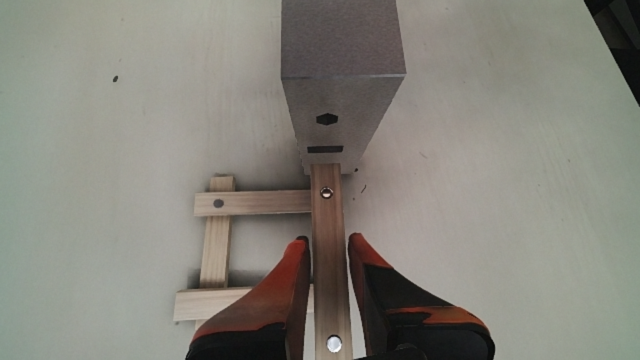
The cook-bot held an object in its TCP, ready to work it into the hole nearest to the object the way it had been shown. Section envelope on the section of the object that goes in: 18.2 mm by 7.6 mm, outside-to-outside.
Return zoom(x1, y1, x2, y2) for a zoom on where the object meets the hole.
zoom(240, 110, 400, 270)
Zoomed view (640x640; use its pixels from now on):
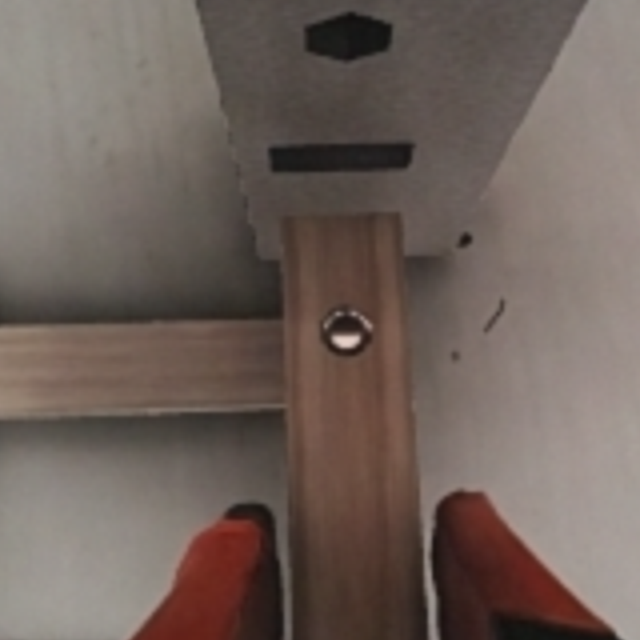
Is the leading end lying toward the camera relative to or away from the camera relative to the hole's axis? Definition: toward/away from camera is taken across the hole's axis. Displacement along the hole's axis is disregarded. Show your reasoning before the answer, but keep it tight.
Leading end at x=340, y=221, hole at x=341, y=158
Gap along the axis ≈ 9.1 mm
Pushed straight in, it lands at x=338, y=166
Its miss has a component of 7.9 px away from the camera
Scale that way ≈ 2.41 px/mm
Offset = 7.9 / 2.41 = 3.3 mm
=> away
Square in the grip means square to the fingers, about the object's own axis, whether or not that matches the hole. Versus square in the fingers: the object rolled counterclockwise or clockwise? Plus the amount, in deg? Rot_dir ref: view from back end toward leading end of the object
2° clockwise
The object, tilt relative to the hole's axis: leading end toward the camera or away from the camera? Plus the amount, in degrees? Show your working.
If it were straight, the object would be seen about 72° from end-on
It's seen about 71° from end-on
Its back end leans 72 - 71 = 1° toward the camera, so its leading end points away from the camera
=> 1° away
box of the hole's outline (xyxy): [267, 141, 416, 173]
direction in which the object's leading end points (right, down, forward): [-0.04, -0.96, 0.27]
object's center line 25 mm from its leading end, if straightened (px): x=346, y=384
